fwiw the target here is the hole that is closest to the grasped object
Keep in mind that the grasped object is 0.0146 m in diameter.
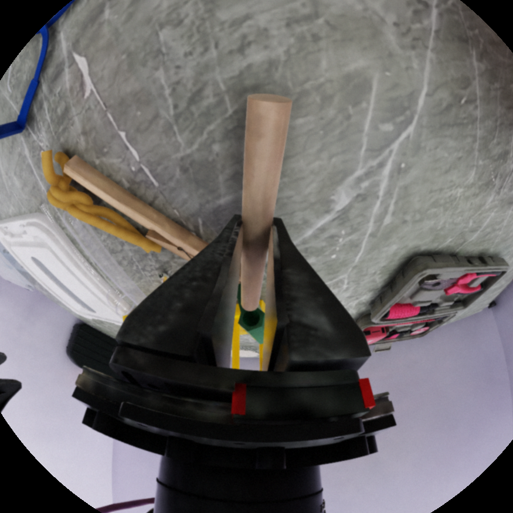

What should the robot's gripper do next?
Swing the grasped object's tail end 18° left, pivoting on its leading end. Move the grasped object 3 mm left and 8 mm toward the bottom of the picture. Then guide it straight in.

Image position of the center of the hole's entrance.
(251, 318)

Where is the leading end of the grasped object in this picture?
(249, 303)

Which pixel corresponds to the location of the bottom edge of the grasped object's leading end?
(249, 311)

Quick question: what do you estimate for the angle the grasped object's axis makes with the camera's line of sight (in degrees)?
24

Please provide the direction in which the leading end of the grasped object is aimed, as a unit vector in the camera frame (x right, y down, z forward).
[-0.10, 0.64, 0.77]

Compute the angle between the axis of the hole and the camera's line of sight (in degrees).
27

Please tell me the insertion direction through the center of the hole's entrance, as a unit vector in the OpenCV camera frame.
[0.22, 0.64, 0.74]

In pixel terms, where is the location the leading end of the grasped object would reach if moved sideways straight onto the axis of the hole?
(246, 311)

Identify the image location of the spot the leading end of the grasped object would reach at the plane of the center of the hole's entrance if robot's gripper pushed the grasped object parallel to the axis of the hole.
(254, 309)
